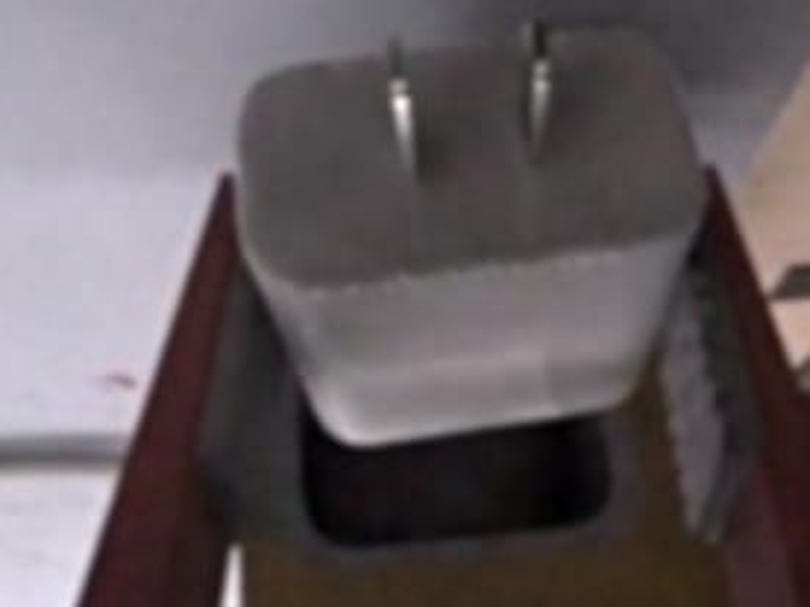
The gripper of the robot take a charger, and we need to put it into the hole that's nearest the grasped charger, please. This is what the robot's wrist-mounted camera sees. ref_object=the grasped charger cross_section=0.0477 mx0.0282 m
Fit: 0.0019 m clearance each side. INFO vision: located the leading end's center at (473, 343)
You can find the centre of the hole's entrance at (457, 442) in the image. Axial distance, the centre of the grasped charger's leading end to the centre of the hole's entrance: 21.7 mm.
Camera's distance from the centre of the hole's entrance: 15.9 cm
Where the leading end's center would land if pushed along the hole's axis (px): (453, 395)
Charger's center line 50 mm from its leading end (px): (467, 137)
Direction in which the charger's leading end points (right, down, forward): [-0.02, 0.41, 0.91]
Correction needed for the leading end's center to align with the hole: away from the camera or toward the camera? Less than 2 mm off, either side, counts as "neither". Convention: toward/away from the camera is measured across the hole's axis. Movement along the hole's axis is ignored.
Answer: Toward
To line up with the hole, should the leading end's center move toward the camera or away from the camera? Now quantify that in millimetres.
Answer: Toward, 8 mm
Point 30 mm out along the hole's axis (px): (487, 374)
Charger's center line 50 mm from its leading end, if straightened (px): (548, 144)
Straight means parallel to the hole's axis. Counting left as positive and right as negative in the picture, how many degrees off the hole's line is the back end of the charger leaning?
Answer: 9°
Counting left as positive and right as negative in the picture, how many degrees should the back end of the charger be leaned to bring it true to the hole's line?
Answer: -9°
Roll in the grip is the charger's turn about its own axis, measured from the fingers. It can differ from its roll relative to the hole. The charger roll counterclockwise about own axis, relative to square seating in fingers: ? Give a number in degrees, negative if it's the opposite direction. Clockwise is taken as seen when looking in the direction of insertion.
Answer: +8
